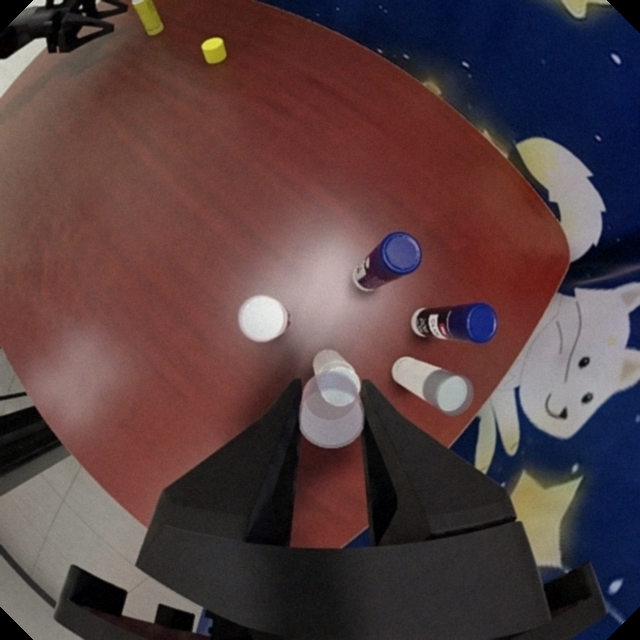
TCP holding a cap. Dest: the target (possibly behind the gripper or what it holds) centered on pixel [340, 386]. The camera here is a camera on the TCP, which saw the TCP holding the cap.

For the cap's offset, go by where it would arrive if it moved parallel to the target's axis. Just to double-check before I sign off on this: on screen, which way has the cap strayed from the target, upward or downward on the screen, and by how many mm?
Upward, 2.1 mm
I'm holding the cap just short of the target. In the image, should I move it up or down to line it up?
down
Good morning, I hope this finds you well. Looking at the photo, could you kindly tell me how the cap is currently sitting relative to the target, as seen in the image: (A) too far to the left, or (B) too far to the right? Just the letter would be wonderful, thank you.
A
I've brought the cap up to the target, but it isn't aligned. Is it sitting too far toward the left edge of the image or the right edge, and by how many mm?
The left edge, 8.1 mm
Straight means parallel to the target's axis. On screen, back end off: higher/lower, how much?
Lower, 6°
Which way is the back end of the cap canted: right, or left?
It's canted left.
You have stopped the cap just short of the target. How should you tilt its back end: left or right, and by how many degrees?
Right, 4°
